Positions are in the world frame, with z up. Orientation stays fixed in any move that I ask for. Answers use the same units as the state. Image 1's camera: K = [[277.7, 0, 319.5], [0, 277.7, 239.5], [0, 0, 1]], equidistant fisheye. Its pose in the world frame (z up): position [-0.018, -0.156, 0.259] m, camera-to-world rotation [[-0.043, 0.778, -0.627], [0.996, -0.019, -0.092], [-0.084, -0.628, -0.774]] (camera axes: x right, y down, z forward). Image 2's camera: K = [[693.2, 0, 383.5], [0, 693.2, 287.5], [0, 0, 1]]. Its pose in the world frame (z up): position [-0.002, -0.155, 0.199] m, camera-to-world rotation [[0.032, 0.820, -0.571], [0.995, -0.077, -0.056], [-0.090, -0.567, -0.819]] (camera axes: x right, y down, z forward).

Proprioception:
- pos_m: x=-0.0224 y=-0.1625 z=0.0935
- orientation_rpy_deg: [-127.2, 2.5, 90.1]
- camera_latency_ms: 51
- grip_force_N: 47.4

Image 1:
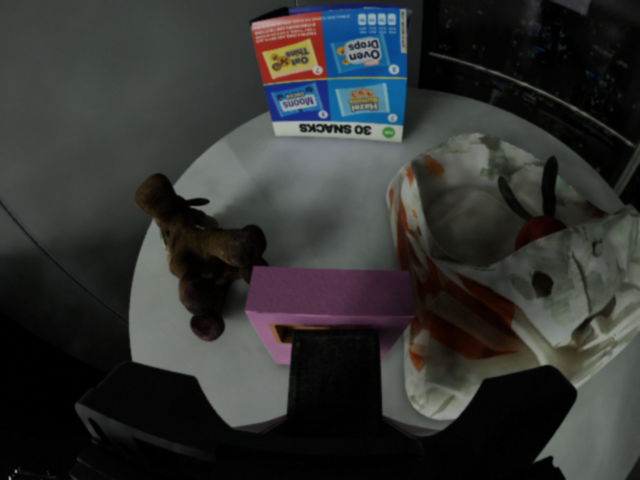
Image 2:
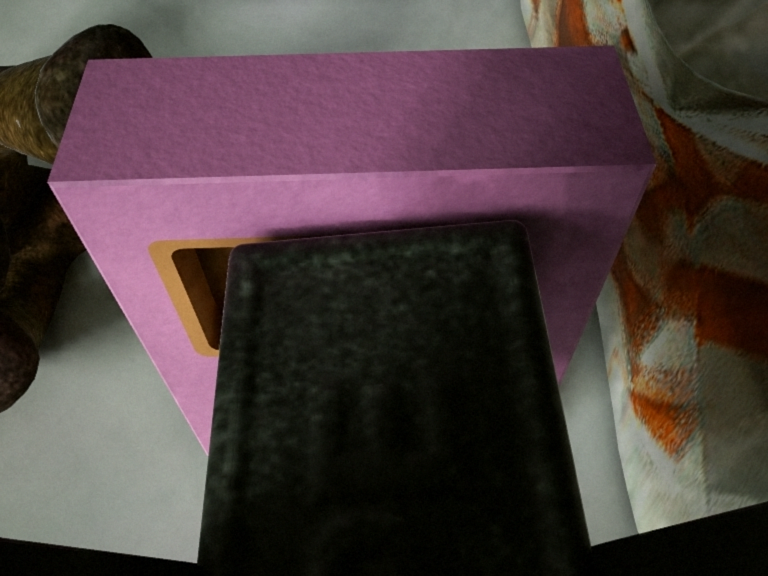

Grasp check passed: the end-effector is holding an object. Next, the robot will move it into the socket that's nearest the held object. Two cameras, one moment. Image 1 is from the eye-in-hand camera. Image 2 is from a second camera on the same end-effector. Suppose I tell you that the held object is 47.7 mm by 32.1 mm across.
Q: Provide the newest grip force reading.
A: 47.4 N
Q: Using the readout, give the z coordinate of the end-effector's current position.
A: 0.0935 m
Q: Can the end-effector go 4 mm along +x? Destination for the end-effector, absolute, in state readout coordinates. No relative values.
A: x=-0.0184 y=-0.1625 z=0.0935
